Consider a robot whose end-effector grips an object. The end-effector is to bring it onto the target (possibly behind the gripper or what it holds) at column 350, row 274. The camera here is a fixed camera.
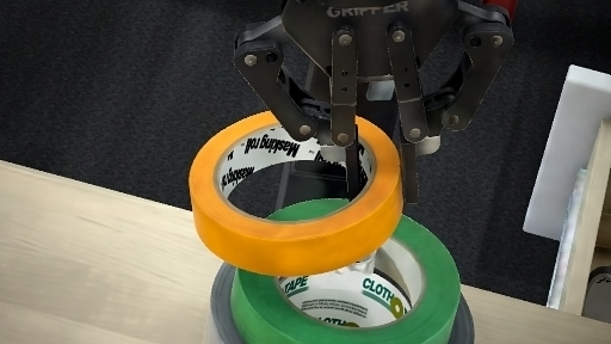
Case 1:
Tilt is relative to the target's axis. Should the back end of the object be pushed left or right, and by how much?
Right, 13°
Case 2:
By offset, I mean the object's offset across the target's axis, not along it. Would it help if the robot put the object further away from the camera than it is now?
No
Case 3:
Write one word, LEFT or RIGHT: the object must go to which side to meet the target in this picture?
RIGHT
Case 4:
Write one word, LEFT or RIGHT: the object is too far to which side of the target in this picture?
LEFT
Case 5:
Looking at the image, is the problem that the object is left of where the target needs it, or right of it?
It's left of it.
